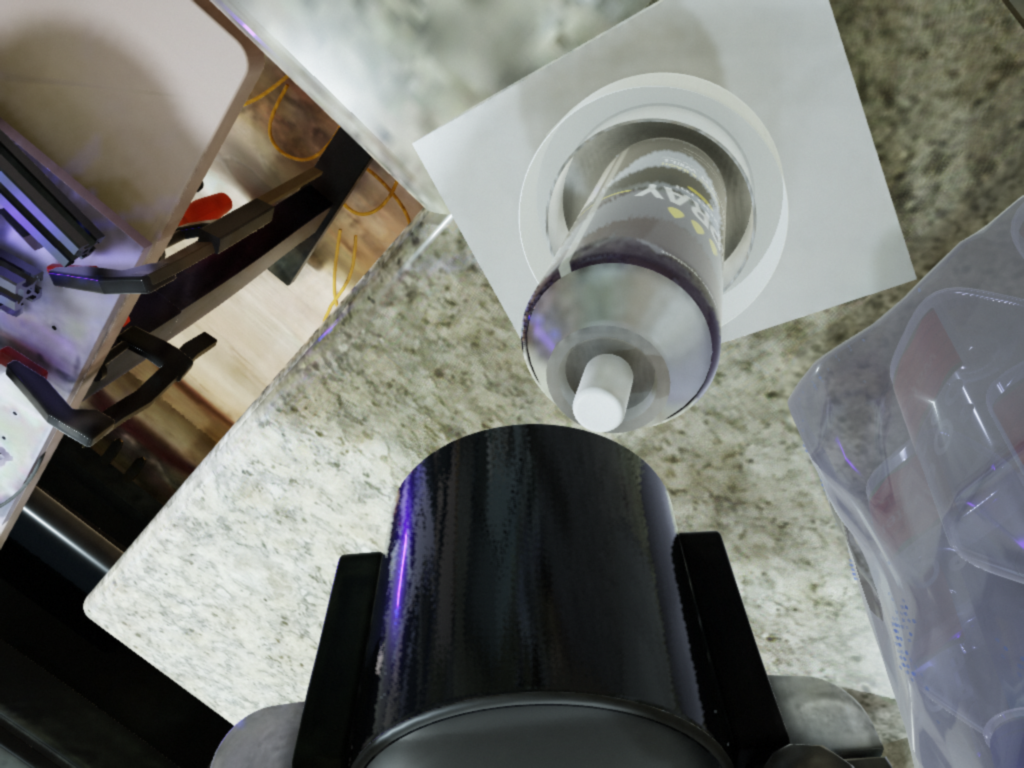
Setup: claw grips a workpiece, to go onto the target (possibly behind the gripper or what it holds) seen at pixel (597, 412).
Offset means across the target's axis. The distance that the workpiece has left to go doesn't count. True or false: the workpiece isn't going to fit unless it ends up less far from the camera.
True

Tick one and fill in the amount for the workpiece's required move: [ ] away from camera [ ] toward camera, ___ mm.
Toward camera, 4 mm
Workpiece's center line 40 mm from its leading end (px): (538, 749)
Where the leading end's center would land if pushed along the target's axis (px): (571, 418)
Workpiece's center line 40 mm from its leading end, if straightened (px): (463, 727)
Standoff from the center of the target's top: 39 mm

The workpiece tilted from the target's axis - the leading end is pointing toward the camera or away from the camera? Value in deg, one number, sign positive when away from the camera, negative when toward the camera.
-1
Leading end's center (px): (531, 533)

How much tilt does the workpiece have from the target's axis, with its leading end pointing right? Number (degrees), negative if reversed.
-16

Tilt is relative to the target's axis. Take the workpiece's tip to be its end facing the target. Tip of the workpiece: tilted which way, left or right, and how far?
16° to the left
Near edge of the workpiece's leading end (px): (565, 425)
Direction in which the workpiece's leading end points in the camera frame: [0.00, -0.59, 0.81]

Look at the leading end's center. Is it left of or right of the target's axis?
Left

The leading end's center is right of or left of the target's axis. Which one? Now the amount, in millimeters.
Left, 5 mm
